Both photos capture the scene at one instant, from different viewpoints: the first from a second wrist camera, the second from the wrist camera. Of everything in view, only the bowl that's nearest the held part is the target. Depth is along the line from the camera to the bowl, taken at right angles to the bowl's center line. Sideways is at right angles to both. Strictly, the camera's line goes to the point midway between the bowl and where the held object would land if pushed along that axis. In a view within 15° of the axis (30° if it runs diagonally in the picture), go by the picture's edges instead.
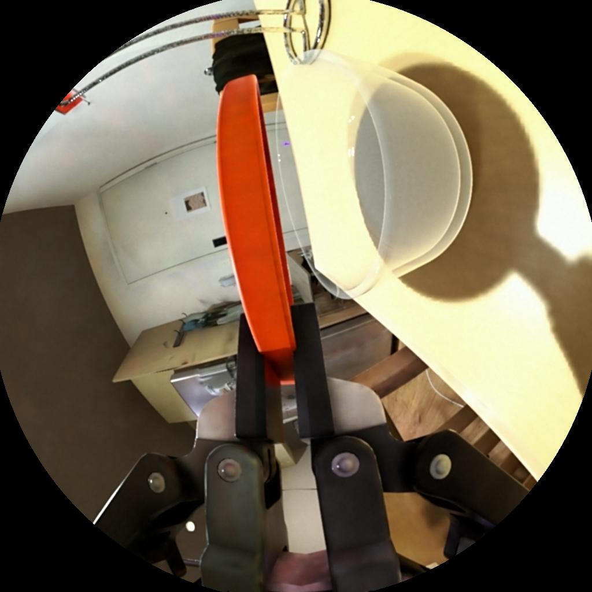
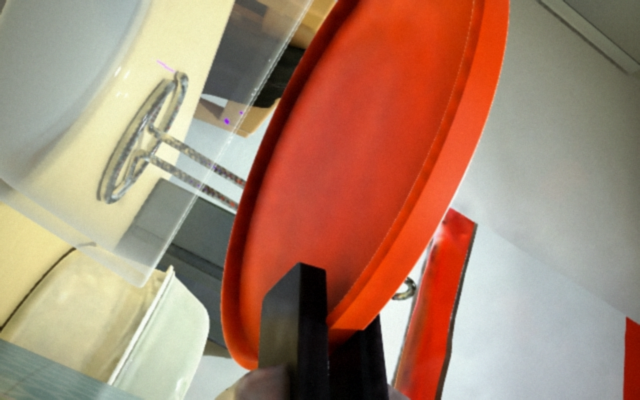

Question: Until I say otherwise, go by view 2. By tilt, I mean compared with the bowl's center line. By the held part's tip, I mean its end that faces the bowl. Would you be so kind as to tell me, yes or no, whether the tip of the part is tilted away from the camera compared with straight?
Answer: No
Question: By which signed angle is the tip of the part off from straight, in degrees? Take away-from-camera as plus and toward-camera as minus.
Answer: -8.4°
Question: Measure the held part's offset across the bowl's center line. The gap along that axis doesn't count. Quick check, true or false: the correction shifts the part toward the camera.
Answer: False
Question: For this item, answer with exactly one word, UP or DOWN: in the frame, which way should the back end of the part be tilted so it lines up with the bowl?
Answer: DOWN
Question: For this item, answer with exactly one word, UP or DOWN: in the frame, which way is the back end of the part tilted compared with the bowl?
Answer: UP
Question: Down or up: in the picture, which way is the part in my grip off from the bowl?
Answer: up
